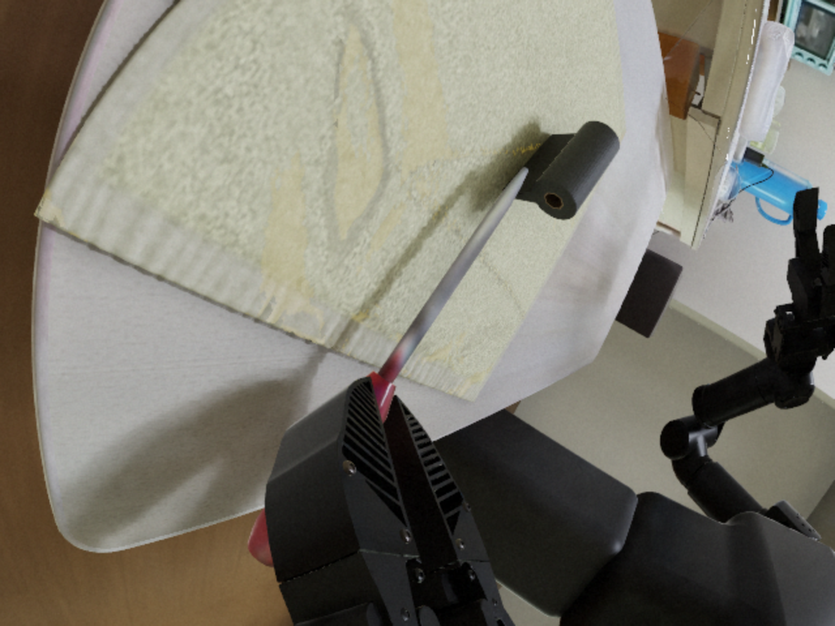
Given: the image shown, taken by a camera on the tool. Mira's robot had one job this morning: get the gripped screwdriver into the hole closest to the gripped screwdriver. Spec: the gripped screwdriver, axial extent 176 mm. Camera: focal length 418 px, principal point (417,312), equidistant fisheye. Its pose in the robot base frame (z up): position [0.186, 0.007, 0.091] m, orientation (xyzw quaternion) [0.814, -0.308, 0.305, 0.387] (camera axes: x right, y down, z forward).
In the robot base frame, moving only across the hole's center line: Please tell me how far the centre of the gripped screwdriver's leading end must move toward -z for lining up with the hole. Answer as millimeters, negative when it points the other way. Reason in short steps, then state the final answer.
Move to the right ≈ 16.7 mm, along [0.00, -0.51, 0.86]
Move further from the camera ≈ 7.4 mm, along [0.00, -0.86, -0.51]
z: 16.7 × 0.86 + 7.4 × -0.51 = 10.6 mm
Final answer: -10.6

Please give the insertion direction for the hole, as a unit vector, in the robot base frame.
[1.00, 0.00, 0.00]

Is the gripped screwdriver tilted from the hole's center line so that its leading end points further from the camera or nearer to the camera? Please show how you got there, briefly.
If it were straight, the gripped screwdriver would be seen about 50° from end-on
It's seen about 55° from end-on
Its back end leans 55 - 50 = 5° further from the camera, so its leading end points nearer to the camera
Final answer: Nearer

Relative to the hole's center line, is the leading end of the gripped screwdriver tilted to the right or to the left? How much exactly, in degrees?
5° left

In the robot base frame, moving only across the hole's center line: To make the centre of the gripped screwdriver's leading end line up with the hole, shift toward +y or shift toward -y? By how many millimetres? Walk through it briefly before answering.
Move to the right ≈ 16.7 mm, along [0.00, -0.51, 0.86]
Move further from the camera ≈ 7.4 mm, along [0.00, -0.86, -0.51]
y: 16.7 × -0.51 + 7.4 × -0.86 = -14.9 mm
Final answer: 14.9 mm -y

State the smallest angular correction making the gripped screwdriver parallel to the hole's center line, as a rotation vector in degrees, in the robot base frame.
[0, -2, -7]

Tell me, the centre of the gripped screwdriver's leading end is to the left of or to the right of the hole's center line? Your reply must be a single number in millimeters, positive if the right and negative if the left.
-16.7

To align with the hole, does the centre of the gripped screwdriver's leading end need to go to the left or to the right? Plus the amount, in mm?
16.7 mm right

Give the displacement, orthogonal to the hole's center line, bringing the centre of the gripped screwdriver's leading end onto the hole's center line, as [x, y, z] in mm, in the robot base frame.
[0.0, -14.9, 10.7]

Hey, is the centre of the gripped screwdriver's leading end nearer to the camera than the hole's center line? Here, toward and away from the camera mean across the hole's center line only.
Yes

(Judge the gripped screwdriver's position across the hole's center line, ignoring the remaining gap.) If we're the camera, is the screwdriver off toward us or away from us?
toward us
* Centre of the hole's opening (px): (553,200)
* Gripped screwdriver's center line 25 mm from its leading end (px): (495,214)
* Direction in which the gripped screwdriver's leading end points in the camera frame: [0.56, -0.81, 0.17]
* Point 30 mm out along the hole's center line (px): (516,249)
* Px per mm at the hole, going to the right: 2.4
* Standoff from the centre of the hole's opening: 2.4 mm
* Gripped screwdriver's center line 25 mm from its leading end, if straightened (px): (491,208)
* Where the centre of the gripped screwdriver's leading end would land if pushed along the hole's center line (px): (528,165)
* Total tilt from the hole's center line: 7°
